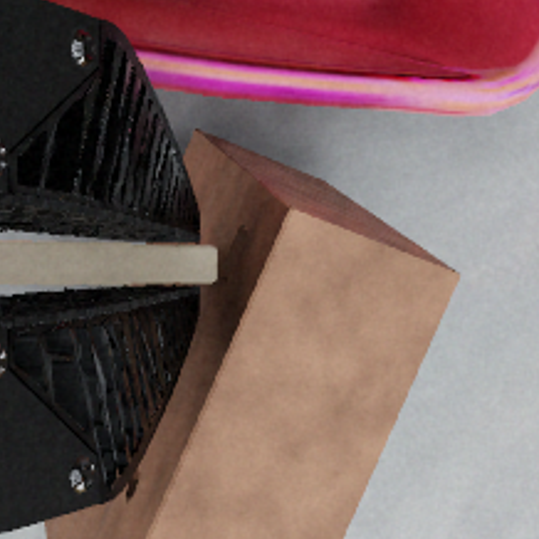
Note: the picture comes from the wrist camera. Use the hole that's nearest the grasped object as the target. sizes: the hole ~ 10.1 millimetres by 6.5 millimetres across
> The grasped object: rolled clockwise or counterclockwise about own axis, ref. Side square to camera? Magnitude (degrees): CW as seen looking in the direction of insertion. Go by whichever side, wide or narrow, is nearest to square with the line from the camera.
Unclear from this view: somewhere between 19 degrees clockwise and 10 degrees counterclockwise. I'd look again from closer, or from another side.
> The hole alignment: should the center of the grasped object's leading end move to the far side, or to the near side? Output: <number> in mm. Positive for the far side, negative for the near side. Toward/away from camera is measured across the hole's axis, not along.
-5
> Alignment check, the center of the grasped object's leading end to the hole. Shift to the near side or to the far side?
near side
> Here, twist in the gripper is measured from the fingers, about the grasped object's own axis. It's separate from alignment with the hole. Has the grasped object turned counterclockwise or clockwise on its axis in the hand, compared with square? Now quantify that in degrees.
Can't tell exactly from this view: probably between 19 degrees clockwise and 9 degrees counterclockwise. I'd look again from closer, or from another side.
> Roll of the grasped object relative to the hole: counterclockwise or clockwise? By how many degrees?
Unclear from this view: probably between 6 degrees counterclockwise and 35 degrees counterclockwise. I'd look again from closer, or from another side.
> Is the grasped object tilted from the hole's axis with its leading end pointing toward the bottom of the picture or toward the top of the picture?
up
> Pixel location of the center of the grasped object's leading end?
x=215, y=264
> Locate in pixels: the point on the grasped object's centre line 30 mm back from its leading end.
x=29, y=262
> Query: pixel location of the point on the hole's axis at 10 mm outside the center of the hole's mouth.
x=177, y=232
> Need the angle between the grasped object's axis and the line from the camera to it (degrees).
75 degrees
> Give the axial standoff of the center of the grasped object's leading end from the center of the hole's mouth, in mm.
1 mm
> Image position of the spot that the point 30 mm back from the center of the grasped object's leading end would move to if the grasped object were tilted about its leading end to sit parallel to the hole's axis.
x=40, y=203
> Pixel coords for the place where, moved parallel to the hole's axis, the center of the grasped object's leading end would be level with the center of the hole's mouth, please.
x=219, y=265
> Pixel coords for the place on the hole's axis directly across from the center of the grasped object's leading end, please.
x=229, y=250
